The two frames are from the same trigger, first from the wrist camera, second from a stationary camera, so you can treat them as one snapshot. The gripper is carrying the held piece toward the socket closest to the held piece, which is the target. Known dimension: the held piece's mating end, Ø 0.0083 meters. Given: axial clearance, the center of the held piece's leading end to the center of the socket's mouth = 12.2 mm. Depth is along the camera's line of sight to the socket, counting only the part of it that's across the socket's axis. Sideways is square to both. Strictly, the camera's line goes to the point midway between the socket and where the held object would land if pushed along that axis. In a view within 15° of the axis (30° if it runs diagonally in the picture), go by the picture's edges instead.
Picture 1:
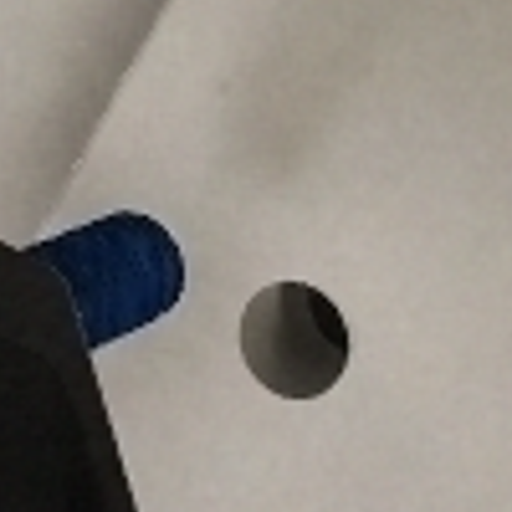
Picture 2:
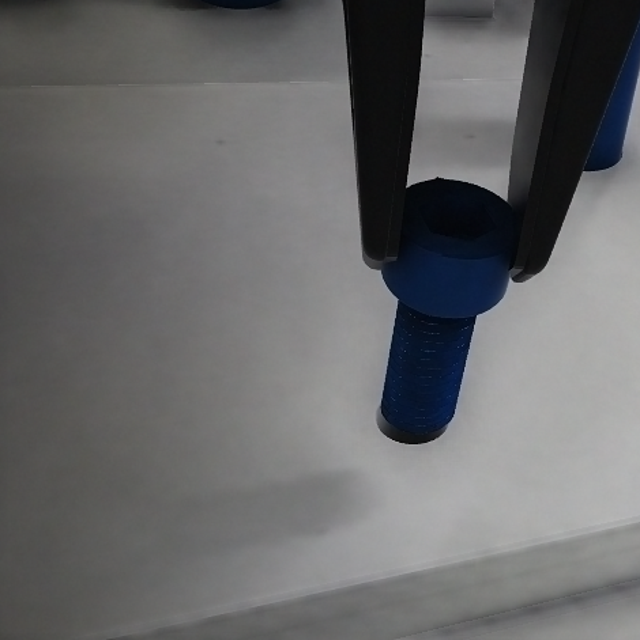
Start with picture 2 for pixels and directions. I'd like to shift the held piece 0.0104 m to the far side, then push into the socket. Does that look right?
Not yet. Tilt the held piece's back end 4 degrees left, pivoting on its leading end. Then make that move, and guide it straight in.

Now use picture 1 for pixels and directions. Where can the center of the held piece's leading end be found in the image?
[135, 266]

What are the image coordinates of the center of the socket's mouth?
[292, 340]

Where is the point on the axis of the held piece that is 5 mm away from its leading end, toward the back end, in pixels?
[99, 282]

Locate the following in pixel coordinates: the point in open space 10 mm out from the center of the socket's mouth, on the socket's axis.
[238, 372]

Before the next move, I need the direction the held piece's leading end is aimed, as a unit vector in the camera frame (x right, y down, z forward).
[0.48, -0.10, 0.87]

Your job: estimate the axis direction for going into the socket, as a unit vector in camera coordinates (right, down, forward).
[0.42, -0.07, 0.90]

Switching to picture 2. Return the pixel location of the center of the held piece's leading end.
[417, 409]

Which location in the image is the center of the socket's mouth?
[413, 416]

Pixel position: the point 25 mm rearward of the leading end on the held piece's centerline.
[454, 240]

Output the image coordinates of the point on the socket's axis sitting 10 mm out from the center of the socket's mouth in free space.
[419, 359]

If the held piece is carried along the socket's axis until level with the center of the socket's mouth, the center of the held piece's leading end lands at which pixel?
[409, 480]

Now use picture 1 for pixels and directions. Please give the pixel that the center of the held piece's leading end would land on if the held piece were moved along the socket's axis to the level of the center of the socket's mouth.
[208, 234]

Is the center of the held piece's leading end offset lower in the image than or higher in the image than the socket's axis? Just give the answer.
Higher

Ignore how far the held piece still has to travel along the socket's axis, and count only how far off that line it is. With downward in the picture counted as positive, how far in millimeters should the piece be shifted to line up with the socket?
+10.1 mm
